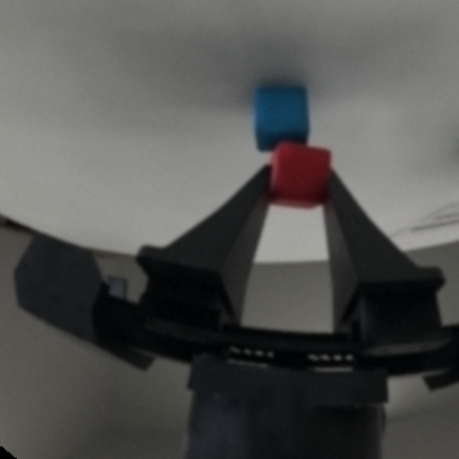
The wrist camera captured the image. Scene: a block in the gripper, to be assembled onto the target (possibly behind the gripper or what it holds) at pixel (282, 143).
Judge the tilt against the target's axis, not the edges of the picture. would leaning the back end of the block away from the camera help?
no
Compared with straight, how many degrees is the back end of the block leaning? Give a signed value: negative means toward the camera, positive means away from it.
+5.2°
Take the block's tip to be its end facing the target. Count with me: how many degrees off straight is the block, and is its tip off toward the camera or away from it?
5.2 degrees, toward the camera.
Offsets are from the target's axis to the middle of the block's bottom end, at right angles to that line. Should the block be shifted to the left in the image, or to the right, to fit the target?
It should be shifted to the left.
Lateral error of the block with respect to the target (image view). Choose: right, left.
Right
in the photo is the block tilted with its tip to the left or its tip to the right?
right
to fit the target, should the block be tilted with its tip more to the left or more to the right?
left
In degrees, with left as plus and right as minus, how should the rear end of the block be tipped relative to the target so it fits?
-7.3°
